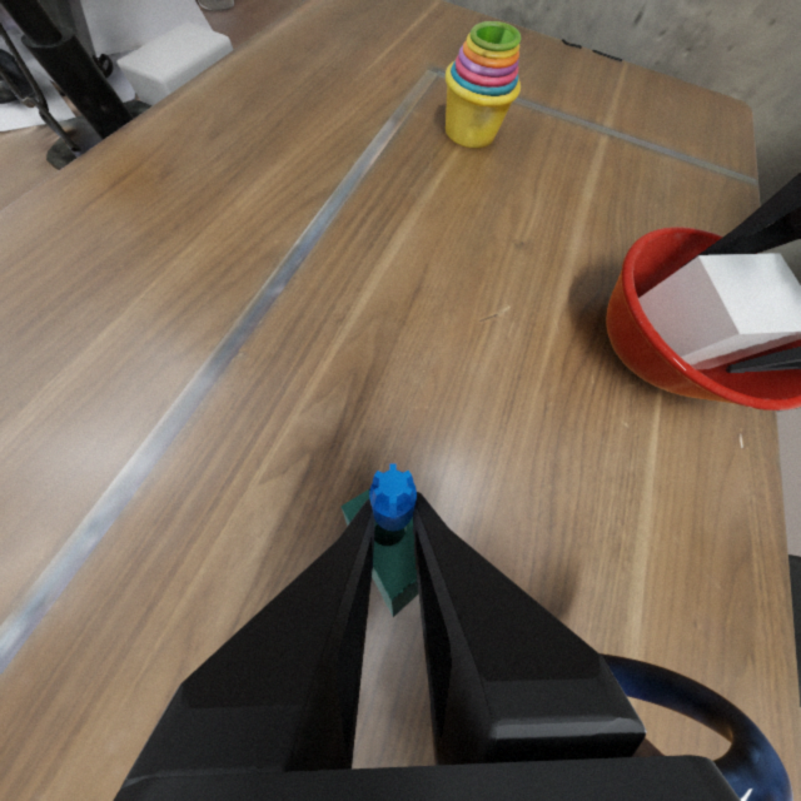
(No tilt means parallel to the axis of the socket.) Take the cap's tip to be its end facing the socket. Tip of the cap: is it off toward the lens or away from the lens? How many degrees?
Away from the lens, 7.4°
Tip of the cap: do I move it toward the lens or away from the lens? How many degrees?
Toward the lens, 7.4°
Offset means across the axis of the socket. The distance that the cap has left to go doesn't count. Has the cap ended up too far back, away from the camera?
No
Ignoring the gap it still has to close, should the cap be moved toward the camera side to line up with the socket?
No
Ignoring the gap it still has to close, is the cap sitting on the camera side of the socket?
Yes
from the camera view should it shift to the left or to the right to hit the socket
to the left
